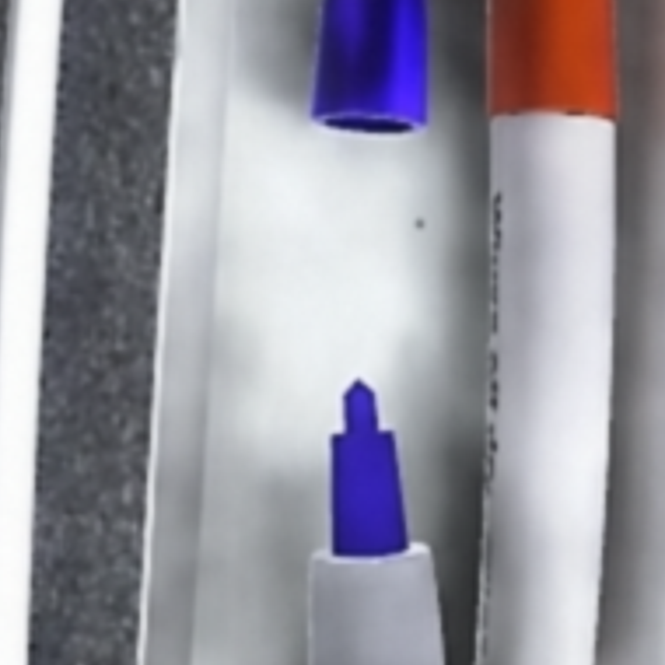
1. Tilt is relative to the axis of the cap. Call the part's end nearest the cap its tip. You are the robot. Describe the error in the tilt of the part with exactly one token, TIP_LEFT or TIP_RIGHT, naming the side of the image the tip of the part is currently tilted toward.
TIP_LEFT
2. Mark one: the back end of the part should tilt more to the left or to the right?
left
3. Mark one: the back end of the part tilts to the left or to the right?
right
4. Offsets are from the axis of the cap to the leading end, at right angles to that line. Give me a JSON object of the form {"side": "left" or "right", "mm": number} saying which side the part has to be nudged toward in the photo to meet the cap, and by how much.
{"side": "left", "mm": 1}
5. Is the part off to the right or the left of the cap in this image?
The right
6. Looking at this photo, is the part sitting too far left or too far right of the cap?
It's sitting too far right.
